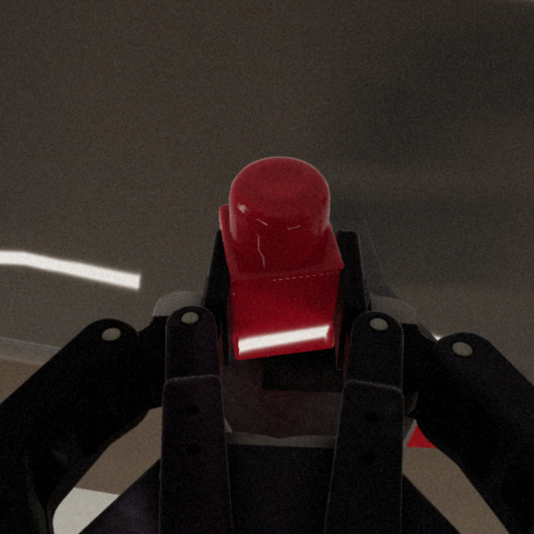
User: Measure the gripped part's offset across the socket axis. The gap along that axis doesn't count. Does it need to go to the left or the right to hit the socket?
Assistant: right
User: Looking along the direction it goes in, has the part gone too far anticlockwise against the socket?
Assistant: Yes
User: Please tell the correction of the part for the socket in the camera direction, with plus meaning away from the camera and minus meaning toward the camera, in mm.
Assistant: -1 mm
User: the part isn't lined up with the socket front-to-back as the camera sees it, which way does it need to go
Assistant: forward, toward the camera
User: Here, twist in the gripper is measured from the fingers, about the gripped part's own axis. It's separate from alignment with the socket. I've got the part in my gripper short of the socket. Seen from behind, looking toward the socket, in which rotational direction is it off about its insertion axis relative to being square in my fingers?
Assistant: Counter-clockwise
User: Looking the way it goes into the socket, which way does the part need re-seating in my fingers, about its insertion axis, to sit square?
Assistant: Clockwise
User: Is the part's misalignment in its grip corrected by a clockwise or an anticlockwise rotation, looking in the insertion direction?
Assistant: Clockwise
